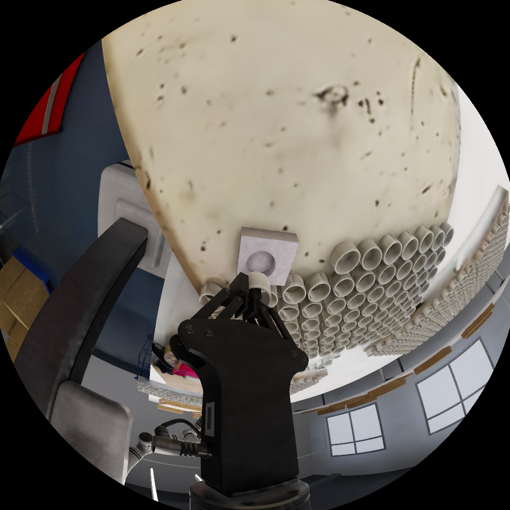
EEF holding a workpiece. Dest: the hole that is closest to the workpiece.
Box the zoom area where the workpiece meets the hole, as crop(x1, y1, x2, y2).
crop(200, 220, 300, 320)
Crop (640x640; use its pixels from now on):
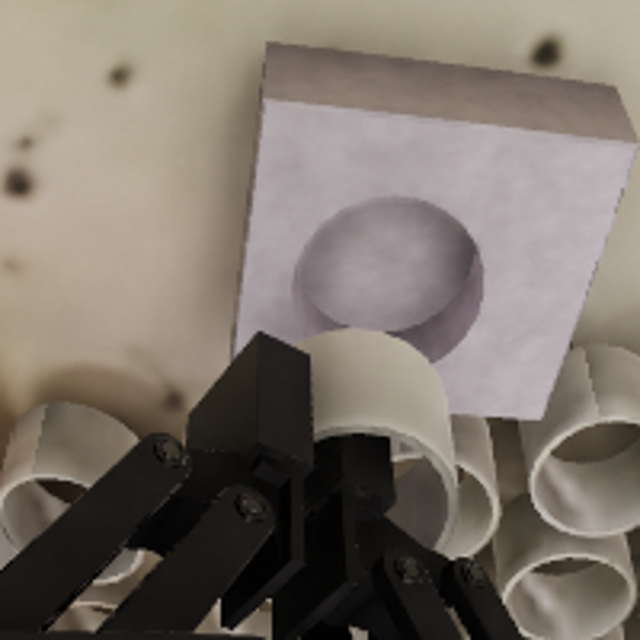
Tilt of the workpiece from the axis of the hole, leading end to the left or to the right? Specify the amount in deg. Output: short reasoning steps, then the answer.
Leading end at (348, 419)
10 mm back along its center line: (351, 471)
If it were straight, that would be at (350, 472)
The difference has a component of 0.5 px to the right
At about 7.47 px/mm, that's 0.5 / 7.47 = 0.1 mm
Its rear end leans asin(0.1 / 10) = 1° that way, so its leading end points to the left
Answer: 1° left
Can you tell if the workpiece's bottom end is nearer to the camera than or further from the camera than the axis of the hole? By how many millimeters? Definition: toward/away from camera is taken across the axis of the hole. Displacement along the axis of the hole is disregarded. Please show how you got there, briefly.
Leading end at (348, 419), hole at (388, 292)
Gap along the axis ≈ 20.4 mm
Pushed straight in, it lands at (345, 322)
Its miss has a component of 27.2 px further from the camera
Scale that way ≈ 4.94 px/mm
Offset = 27.2 / 4.94 = 5.5 mm
Answer: 5.5 mm further
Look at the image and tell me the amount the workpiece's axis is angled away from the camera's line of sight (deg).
46
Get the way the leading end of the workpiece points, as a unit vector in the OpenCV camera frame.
[-0.03, -0.59, 0.81]
